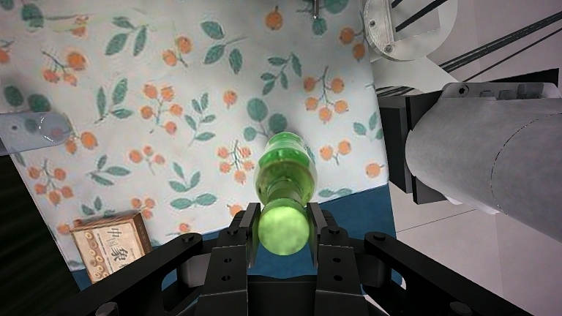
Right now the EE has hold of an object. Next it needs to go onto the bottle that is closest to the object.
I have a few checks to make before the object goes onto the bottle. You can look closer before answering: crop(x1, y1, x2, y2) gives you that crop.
crop(230, 160, 330, 260)
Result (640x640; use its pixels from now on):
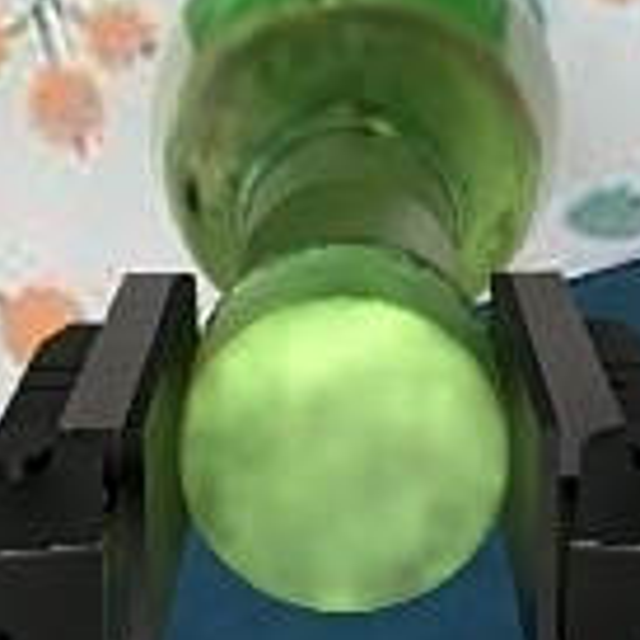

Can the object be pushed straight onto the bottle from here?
Not yet. Tilt the object's rear end 5° further from the camera, pivoting on its leading end. Then guide it straight on.

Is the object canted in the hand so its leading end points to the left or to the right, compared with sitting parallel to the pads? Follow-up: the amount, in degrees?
0°
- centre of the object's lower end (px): (345, 384)
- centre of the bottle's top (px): (348, 284)
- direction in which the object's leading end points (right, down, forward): [0.02, -0.13, 0.99]
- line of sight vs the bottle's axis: 24°
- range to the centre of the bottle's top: 17.8 cm
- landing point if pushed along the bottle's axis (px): (348, 286)
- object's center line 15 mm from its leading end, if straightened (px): (342, 464)
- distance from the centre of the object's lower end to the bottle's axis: 0.2 mm
